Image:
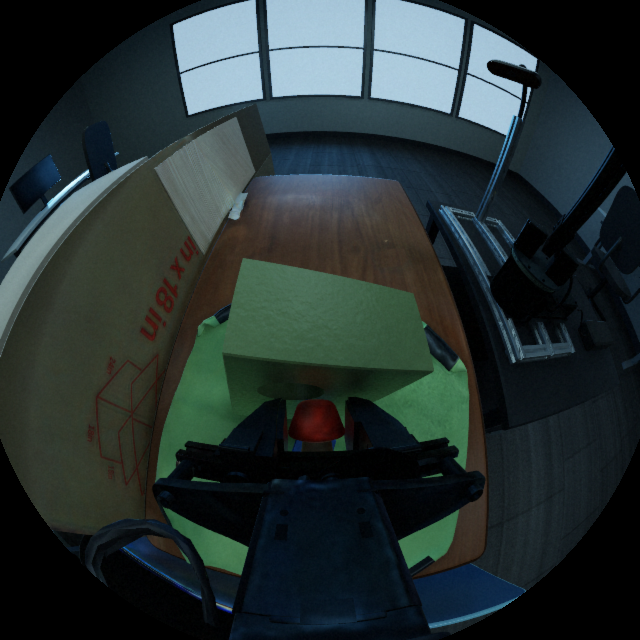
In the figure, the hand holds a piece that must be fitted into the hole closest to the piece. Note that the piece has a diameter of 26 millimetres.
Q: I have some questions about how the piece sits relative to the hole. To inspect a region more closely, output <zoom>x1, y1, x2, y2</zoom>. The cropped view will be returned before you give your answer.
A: <zoom>250, 320, 440, 510</zoom>
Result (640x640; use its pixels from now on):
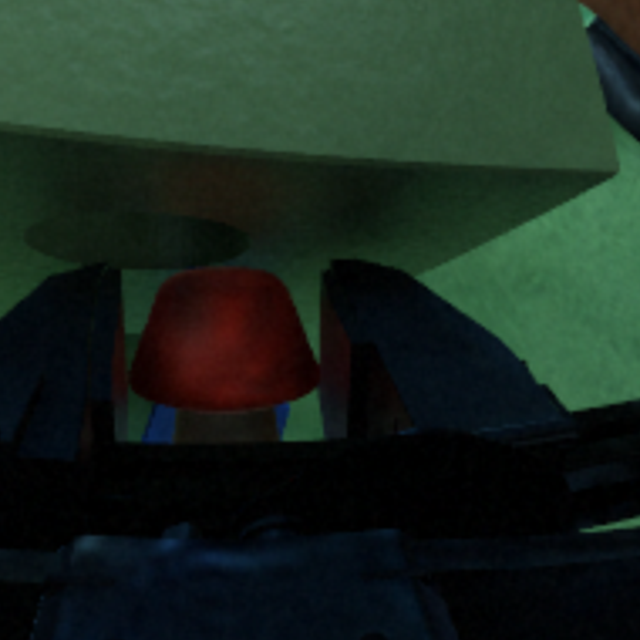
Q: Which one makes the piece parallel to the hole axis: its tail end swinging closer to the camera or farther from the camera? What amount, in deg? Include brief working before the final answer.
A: If it were straight, the piece would be seen about 77° from end-on
It's seen about 93° from end-on
Its tail end leans 93 - 77 = 16° farther from the camera, so its leading end points closer to the camera
=> 16 degrees closer
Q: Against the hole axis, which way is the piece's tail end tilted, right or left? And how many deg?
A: 1 degree right
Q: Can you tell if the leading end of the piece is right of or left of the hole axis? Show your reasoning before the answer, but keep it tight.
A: Leading end at [222, 267], hole at [137, 244]
Gap along the axis ≈ 3.3 mm
Pushed straight in, it lands at [221, 243]
Its miss has a component of 84.1 px right
Scale that way ≈ 7.28 px/mm
Offset = 84.1 / 7.28 = 11.6 mm
=> Right
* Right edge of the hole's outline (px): [252, 244]
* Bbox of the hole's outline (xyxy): [22, 211, 252, 270]
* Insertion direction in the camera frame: [-0.03, -0.85, 0.53]
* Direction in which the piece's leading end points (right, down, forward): [-0.02, -0.96, 0.28]
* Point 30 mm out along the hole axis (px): [136, 461]
